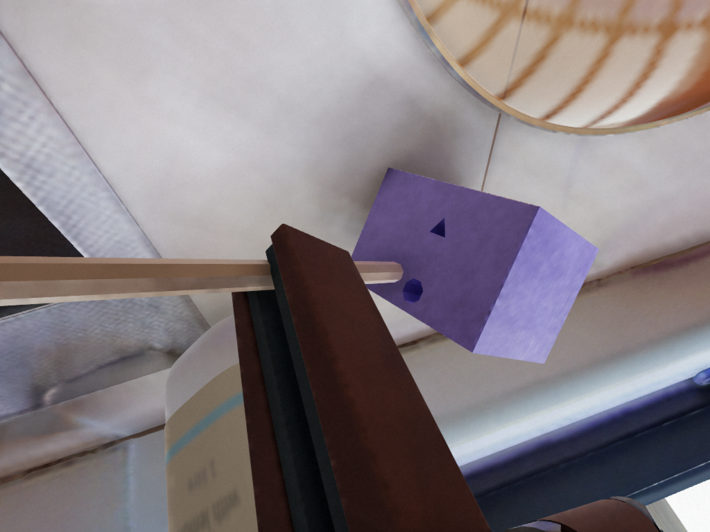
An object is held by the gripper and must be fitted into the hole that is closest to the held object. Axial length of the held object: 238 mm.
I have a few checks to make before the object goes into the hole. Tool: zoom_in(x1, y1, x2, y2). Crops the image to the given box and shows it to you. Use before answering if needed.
zoom_in(300, 220, 440, 360)
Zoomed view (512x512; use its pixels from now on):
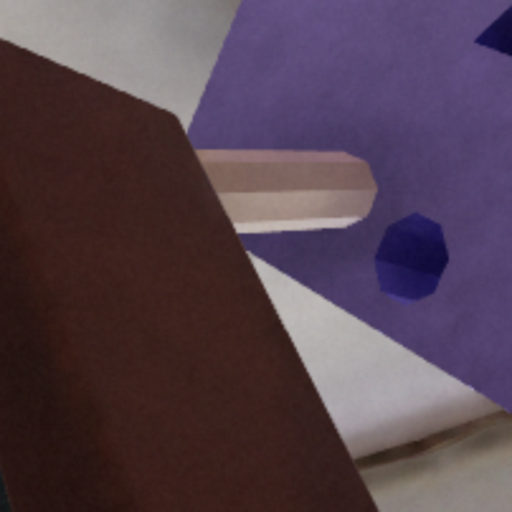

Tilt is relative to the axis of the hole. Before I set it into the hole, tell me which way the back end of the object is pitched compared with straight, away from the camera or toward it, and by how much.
Toward the camera by 17°

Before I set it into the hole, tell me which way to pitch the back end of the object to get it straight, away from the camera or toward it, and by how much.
Away from the camera by 17°

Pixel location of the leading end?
(343, 189)

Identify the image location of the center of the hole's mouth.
(410, 258)

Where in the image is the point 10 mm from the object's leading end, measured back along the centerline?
(289, 190)

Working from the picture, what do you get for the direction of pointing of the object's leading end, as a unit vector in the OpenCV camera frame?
[0.53, 0.00, 0.85]

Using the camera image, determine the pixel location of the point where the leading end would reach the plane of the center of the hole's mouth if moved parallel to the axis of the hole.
(422, 214)
